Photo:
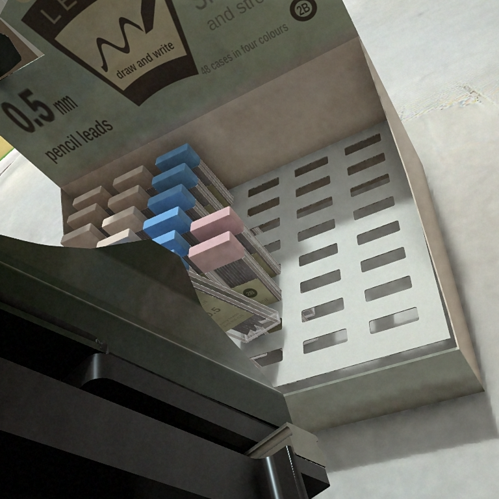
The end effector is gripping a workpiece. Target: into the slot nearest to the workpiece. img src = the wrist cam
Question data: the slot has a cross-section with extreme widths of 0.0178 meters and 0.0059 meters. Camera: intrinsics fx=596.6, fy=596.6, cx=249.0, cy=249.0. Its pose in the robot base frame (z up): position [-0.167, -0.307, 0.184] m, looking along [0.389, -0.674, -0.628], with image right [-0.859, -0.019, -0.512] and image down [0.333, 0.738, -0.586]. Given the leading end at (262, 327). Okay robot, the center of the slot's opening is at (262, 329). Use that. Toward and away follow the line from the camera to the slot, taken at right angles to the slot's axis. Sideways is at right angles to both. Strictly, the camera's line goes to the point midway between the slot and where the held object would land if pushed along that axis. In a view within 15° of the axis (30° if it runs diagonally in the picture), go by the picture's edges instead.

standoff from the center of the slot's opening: 3.2 mm
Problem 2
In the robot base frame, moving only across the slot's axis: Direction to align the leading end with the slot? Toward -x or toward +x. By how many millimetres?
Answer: +x, 1.8 mm
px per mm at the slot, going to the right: 2.5
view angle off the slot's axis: 45°
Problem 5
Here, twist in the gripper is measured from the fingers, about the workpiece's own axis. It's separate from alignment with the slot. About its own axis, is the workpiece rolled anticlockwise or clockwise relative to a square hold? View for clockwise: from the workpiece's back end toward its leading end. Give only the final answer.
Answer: clockwise
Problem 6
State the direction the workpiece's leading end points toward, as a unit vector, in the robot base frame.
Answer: [-0.17, -0.21, -0.96]
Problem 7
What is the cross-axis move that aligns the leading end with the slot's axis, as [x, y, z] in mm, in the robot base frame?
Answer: [1.8, -1.6, 0.0]
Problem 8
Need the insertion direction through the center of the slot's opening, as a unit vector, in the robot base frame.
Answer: [0.00, 0.00, -1.00]
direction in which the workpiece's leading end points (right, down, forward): [0.64, 0.35, 0.68]
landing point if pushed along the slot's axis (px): (266, 331)
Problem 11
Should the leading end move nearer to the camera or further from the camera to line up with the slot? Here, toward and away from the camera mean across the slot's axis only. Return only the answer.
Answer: further
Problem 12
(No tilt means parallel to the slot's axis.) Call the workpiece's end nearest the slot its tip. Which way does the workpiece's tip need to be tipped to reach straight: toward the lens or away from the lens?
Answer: Toward the lens, by 5°.
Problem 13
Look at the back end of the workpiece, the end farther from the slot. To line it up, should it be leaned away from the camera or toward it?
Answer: Away
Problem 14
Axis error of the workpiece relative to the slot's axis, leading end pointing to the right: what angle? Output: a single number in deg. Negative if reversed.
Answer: +15
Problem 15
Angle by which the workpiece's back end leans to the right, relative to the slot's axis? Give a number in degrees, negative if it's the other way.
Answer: -15
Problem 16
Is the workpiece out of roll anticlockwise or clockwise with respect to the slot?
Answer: anticlockwise
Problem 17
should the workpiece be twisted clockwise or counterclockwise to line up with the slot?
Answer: clockwise
